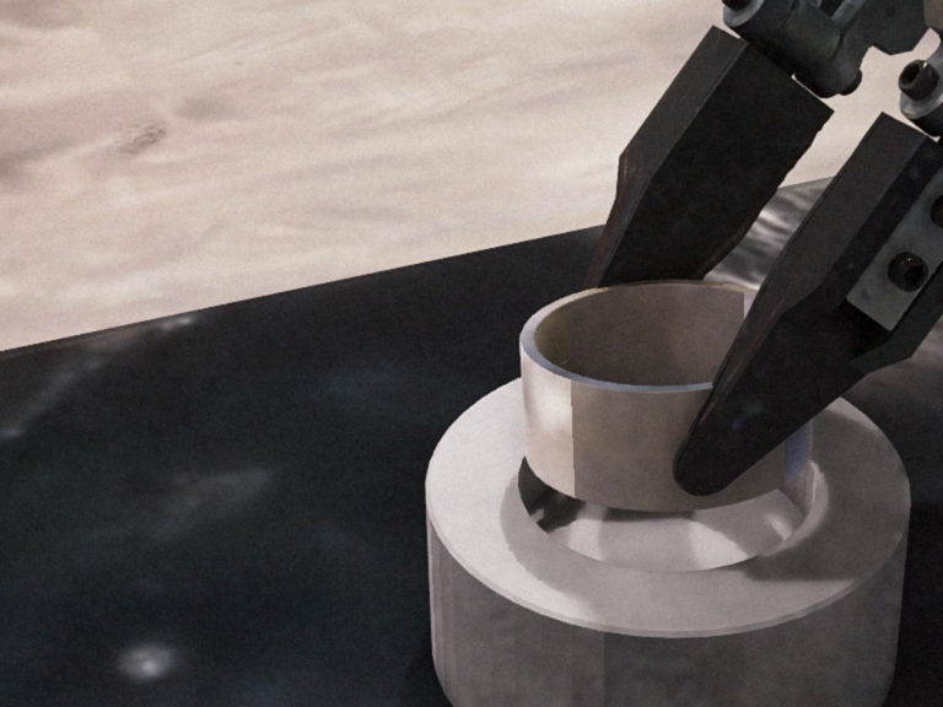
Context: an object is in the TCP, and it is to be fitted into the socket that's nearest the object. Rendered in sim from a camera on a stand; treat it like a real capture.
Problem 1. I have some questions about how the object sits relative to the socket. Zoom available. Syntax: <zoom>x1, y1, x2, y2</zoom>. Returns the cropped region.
<zoom>390, 197, 900, 707</zoom>
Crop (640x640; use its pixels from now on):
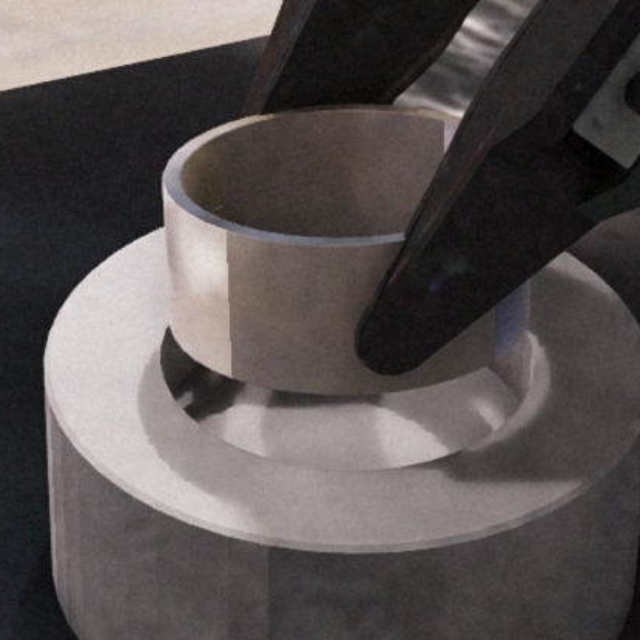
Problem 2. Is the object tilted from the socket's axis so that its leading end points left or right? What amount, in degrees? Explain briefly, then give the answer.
Leading end at [348, 315]
10 mm back along its center line: [346, 241]
If it were straight, that would be at [350, 248]
The difference has a component of 3.6 px left
At about 8.3 px/mm, that's 3.6 / 8.3 = 0.4 mm
Its upper end leans asin(0.4 / 10) = 2° that way, so its leading end points right
So: Right, 2°
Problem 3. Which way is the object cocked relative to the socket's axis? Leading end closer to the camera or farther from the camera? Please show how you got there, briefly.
If it were straight, the object would be seen about 55° from end-on
It's seen about 65° from end-on
Its upper end leans 65 - 55 = 10° farther from the camera, so its leading end points closer to the camera
So: Closer
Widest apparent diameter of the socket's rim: 373 px
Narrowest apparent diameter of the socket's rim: 218 px
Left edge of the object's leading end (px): [169, 317]
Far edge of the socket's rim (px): [349, 250]
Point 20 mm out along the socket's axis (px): [349, 219]
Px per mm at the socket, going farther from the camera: 4.8
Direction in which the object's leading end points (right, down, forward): [0.05, 0.92, 0.39]
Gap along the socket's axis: 5.7 mm
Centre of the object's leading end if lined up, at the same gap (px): [347, 317]
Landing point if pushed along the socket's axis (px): [347, 353]
